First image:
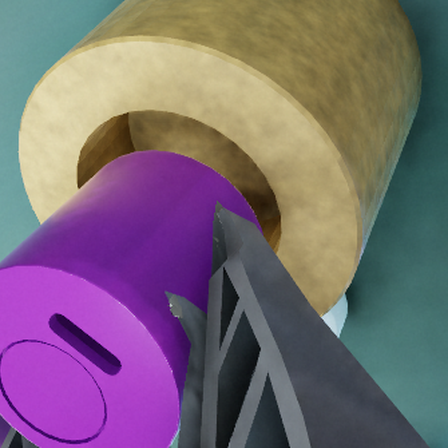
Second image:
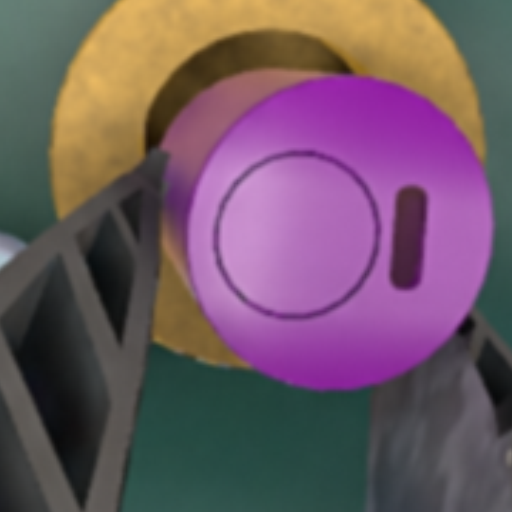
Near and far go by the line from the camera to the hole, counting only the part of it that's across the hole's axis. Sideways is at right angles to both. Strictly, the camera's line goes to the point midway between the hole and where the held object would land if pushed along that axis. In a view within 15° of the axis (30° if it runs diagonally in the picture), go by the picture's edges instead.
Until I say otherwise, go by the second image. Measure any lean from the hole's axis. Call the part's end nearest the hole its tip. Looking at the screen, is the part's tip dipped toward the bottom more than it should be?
Yes
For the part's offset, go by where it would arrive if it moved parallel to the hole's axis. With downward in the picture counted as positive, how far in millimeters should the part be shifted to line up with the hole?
-2 mm
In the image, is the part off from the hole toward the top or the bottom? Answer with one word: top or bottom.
bottom
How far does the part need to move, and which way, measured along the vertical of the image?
2 mm toward the top
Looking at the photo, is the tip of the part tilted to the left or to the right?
To the left.
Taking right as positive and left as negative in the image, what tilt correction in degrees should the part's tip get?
8°
